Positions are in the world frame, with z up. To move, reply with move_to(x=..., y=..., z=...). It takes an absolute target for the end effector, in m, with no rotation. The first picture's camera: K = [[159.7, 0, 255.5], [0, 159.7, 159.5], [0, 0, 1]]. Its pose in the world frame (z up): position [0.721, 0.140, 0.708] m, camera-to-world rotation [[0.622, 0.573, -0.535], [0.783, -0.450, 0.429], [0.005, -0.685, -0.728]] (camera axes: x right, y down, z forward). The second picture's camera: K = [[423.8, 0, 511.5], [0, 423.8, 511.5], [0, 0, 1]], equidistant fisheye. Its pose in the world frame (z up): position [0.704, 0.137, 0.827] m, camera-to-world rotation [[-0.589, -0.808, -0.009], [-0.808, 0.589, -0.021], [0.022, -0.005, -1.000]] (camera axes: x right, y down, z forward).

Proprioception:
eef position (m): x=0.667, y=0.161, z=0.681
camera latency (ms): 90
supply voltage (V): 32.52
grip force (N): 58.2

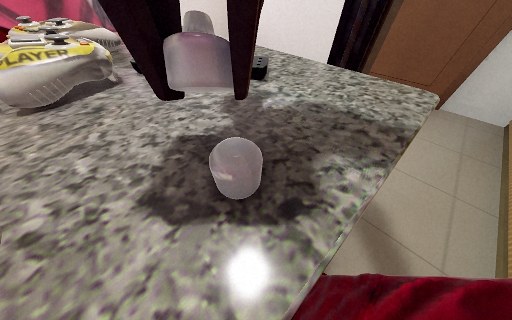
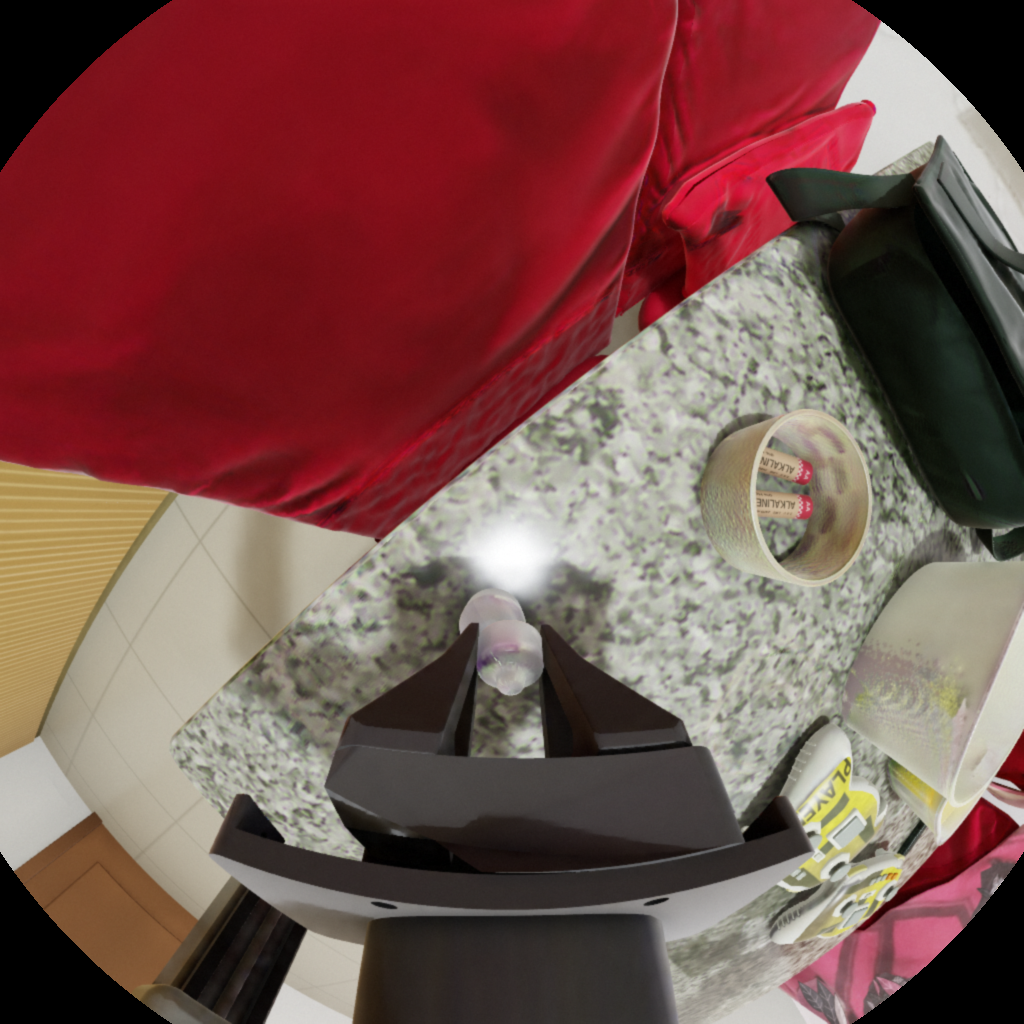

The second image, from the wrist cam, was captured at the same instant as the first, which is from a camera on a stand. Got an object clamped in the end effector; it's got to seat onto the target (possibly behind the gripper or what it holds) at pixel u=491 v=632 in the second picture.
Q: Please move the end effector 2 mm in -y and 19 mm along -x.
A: move_to(x=0.648, y=0.159, z=0.681)
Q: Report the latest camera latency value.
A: 90 ms
